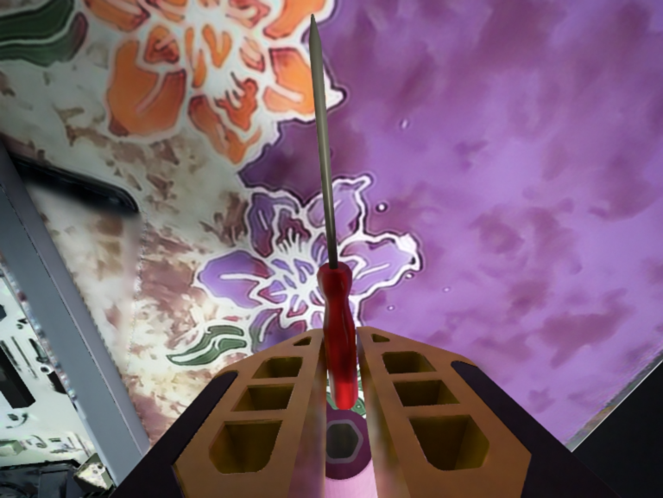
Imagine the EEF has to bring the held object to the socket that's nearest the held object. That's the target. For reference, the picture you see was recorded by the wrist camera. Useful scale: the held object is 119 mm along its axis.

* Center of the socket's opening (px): (340, 439)
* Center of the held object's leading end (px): (345, 401)
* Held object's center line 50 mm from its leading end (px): (335, 290)
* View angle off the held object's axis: 37°
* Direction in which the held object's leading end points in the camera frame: [0.08, 0.93, 0.36]
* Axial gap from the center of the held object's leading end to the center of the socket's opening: 18.3 mm
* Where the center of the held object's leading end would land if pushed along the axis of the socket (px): (348, 435)
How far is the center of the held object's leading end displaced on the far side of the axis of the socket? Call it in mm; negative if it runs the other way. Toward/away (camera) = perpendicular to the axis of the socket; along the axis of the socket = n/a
1.4
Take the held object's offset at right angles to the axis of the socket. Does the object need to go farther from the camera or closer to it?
Closer to the camera, by 1.4 mm.
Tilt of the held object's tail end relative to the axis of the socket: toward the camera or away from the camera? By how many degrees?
Toward, 3°
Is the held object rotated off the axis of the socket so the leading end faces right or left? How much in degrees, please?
Left, 1°
